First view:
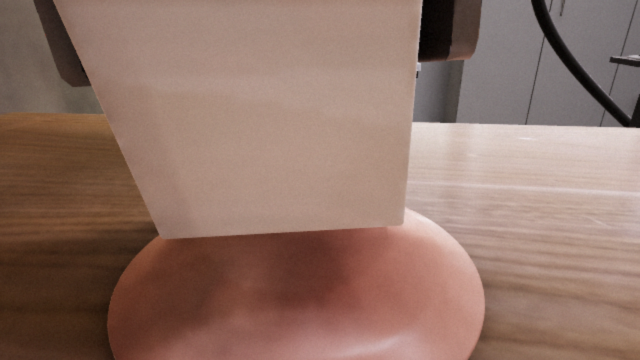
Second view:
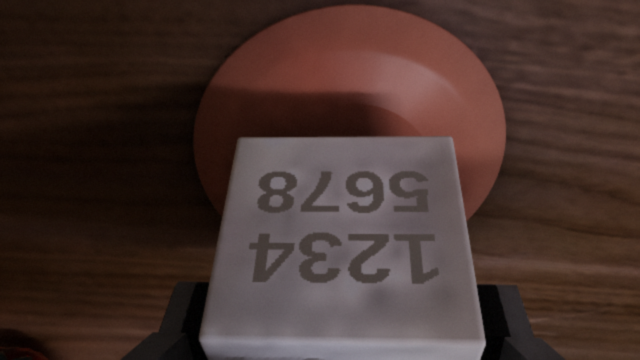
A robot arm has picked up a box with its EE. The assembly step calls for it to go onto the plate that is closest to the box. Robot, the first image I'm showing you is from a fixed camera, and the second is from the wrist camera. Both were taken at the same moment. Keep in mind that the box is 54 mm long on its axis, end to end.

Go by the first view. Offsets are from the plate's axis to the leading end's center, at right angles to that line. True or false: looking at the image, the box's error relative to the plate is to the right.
False
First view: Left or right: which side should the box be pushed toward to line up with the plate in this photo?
right
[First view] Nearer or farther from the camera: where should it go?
nearer
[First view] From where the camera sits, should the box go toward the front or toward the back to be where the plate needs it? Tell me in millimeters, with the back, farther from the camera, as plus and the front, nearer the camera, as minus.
-4 mm
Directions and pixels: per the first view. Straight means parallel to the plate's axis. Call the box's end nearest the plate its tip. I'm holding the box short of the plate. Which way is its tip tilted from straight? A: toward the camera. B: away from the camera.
B
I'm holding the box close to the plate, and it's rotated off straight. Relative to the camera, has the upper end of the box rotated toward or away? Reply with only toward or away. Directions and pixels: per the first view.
toward
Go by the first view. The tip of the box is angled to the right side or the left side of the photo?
It is angled to the right side.
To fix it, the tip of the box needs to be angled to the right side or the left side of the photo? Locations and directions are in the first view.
It needs to be angled to the left side.
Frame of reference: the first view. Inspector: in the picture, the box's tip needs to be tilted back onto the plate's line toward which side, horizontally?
Left
